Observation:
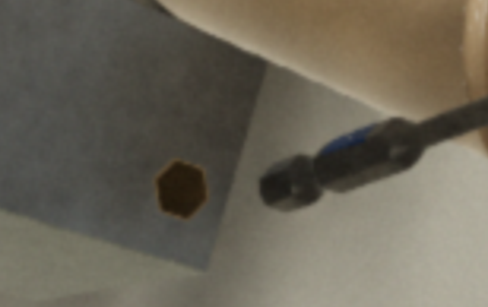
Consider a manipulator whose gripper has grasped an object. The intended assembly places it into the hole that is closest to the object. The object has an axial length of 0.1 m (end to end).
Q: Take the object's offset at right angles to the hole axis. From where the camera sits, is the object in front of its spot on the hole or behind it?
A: behind

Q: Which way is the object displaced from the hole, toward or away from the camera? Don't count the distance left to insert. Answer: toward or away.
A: away

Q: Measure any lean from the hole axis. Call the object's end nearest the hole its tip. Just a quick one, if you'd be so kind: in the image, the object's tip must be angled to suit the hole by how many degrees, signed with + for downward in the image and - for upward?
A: -6°

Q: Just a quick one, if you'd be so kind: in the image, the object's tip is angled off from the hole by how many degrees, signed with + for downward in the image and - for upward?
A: +6°

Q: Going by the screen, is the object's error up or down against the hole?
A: The error is down on the screen.

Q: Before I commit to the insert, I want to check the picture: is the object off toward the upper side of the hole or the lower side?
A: It's off toward the lower side in the picture.

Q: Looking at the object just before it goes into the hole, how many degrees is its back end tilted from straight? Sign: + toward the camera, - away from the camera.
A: +2°

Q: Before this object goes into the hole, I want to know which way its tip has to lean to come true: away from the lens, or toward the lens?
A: Toward the lens

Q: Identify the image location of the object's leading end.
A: (277, 189)

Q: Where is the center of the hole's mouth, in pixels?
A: (182, 189)

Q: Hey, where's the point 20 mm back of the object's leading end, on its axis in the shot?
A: (375, 152)

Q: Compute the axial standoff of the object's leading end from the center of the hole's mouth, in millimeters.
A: 13.6

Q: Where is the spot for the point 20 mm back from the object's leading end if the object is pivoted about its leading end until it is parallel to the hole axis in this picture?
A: (382, 168)

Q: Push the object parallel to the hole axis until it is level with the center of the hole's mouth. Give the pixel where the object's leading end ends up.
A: (211, 202)

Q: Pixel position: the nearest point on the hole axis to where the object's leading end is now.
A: (248, 175)
